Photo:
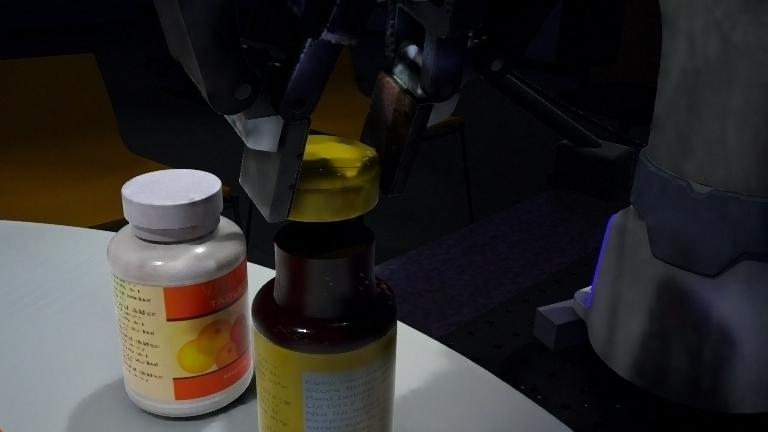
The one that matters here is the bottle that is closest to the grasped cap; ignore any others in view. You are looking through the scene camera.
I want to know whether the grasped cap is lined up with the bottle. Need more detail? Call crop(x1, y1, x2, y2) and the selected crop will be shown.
crop(200, 70, 430, 300)
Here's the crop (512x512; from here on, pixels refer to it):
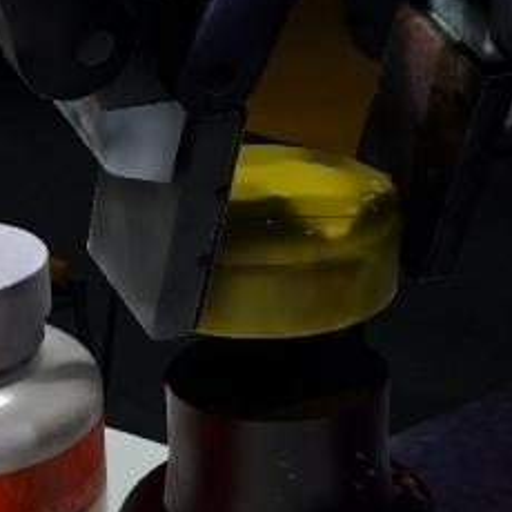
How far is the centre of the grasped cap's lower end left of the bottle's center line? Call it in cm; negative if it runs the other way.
0.2
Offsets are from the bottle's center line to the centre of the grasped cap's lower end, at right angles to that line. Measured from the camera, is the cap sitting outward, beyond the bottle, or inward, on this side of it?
Outward
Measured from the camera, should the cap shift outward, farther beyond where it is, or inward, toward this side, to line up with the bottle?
Inward
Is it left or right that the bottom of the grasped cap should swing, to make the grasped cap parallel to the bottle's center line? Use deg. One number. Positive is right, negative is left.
0.4
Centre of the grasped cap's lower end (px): (263, 281)
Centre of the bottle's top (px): (277, 371)
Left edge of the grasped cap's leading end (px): (127, 281)
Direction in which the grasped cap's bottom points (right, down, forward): [-0.03, 0.91, 0.42]
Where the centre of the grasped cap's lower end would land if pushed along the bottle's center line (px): (264, 347)
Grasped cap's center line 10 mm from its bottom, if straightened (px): (262, 218)
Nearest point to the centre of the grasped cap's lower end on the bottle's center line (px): (277, 304)
